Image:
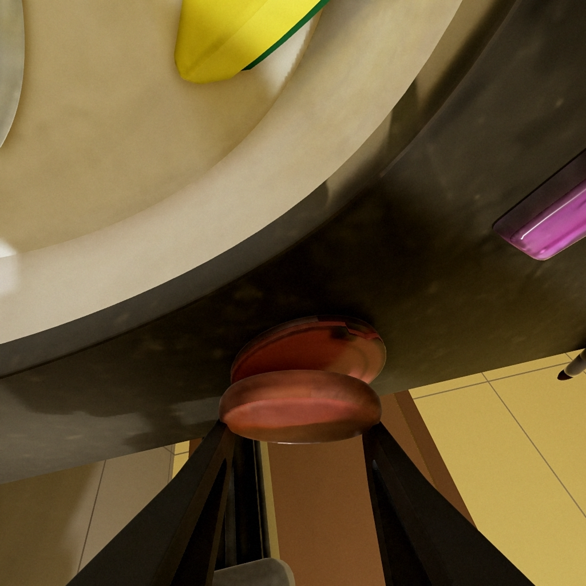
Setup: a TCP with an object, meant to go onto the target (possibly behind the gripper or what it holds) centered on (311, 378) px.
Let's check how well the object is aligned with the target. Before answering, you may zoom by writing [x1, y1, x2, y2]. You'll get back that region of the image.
[110, 180, 450, 520]
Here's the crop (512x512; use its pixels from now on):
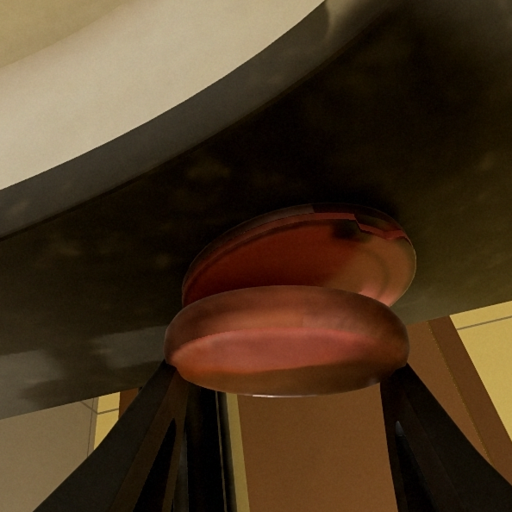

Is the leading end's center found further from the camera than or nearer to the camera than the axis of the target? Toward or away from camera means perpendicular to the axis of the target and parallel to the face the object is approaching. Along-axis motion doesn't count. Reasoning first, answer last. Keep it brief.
Leading end at (285, 325), target at (304, 298)
Gap along the axis ≈ 8.7 mm
Pushed straight on, it lands at (278, 294)
Its miss has a component of 9.7 px nearer to the camera
Scale that way ≈ 1.81 px/mm
Offset = 9.7 / 1.81 = 5.4 mm
=> Nearer

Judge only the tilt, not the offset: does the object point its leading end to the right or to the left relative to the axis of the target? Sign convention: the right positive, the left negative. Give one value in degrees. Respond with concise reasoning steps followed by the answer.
Leading end at (285, 325)
10 mm back along its center line: (285, 367)
If it were straight, that would be at (293, 365)
The difference has a component of 8.6 px to the left
At about 4.25 px/mm, that's 8.6 / 4.25 = 2.0 mm
Its tail end leans asin(2.0 / 10) = 12° that way, so its leading end points to the right
=> +12

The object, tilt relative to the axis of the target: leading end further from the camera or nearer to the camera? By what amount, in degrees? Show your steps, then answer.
If it were straight, the object would be seen about 65° from end-on
It's seen about 70° from end-on
Its tail end leans 70 - 65 = 5° further from the camera, so its leading end points nearer to the camera
=> Nearer, 5°
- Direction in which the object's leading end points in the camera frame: [0.01, -0.77, 0.64]
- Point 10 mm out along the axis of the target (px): (313, 333)
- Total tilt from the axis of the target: 12°
